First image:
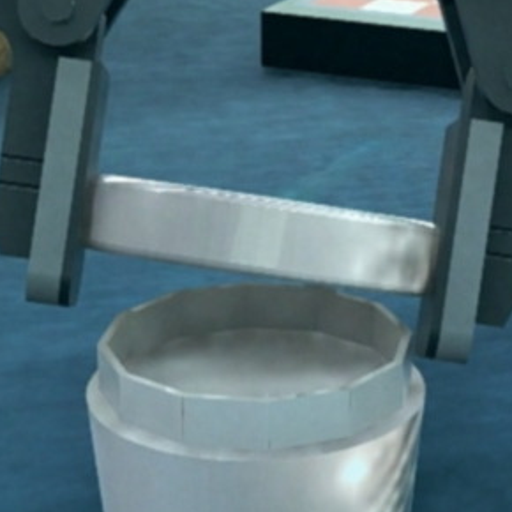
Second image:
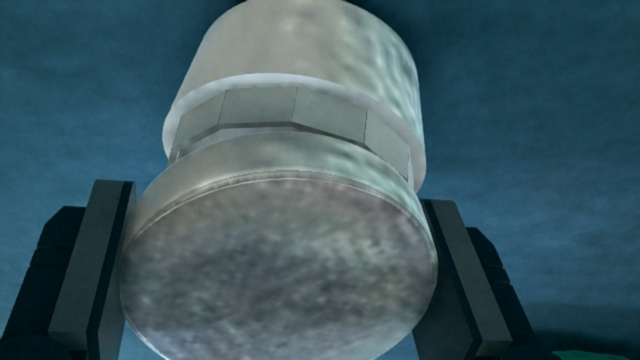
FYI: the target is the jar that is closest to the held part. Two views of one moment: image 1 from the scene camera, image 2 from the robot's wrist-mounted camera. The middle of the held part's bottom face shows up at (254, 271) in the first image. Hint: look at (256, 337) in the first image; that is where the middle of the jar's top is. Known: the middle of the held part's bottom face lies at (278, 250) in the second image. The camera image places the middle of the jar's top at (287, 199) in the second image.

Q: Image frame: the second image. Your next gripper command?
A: Tilt the held part's rear end 9 degrees to the left and 19 degrees further from the camera, pivoting on its leading end. Then slide it straight on.
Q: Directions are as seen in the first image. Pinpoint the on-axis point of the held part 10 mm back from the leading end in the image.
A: (263, 209)
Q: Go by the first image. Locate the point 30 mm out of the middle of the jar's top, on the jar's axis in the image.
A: (253, 158)
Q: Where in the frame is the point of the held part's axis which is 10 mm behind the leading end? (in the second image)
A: (281, 290)
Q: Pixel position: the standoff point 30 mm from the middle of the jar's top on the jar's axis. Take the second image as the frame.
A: (263, 345)
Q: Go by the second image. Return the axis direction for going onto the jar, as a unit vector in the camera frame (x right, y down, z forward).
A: [0.11, -0.83, 0.54]
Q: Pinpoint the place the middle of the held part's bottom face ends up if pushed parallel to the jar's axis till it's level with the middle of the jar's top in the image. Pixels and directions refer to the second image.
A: (287, 199)
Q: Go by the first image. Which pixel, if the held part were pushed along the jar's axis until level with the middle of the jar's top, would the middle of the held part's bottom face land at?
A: (255, 338)
